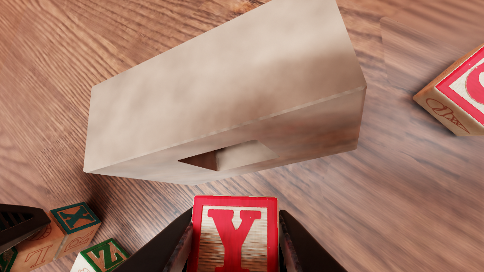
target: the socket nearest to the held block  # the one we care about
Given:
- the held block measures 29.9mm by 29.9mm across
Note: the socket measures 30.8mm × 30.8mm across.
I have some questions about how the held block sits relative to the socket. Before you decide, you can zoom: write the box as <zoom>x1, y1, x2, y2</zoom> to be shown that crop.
<zoom>100, 52, 320, 272</zoom>
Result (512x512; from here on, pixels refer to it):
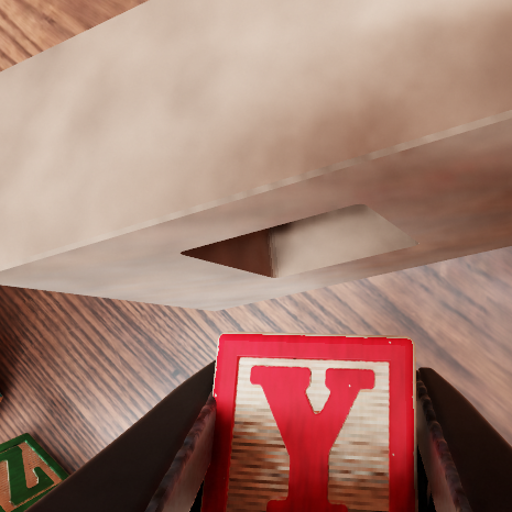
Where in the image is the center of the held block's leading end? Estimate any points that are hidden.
[326, 340]
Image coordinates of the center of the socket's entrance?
[309, 248]
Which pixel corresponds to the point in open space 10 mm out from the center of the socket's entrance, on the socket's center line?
[317, 307]
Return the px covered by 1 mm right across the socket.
5.9
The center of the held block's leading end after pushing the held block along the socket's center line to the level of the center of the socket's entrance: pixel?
[316, 259]
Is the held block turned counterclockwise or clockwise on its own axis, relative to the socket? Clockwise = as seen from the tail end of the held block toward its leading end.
Clockwise
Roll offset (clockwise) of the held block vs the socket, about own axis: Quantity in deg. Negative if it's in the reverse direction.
17
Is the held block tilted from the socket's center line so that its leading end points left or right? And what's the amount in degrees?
10° right
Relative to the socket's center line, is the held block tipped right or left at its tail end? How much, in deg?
10° left
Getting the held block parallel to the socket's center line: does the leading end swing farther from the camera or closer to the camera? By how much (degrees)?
1° farther
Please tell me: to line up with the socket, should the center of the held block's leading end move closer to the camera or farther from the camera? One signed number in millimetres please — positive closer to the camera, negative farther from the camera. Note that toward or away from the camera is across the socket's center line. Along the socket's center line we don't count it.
8.4
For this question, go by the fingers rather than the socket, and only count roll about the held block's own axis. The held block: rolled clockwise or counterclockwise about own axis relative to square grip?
Counterclockwise
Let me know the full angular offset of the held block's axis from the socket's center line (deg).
10
